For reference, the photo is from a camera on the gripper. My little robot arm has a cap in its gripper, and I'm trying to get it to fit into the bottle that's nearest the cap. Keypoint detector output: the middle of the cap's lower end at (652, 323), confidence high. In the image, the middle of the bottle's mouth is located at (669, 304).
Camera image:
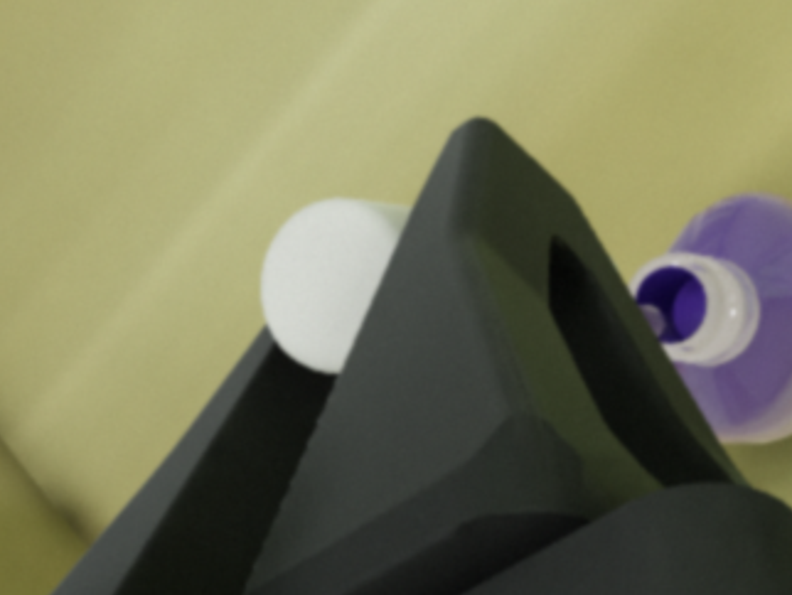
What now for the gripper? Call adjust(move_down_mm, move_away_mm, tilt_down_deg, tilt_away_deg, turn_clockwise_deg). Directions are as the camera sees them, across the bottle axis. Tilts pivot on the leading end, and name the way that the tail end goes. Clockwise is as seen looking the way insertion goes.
adjust(-2.5, 1.6, -1, 0, 0)
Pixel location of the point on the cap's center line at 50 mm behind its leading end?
(442, 298)
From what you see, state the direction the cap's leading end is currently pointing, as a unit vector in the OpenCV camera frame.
[0.38, 0.03, 0.92]
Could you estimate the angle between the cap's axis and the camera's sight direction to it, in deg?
22°
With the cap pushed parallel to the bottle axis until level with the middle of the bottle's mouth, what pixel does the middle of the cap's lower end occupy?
(678, 327)
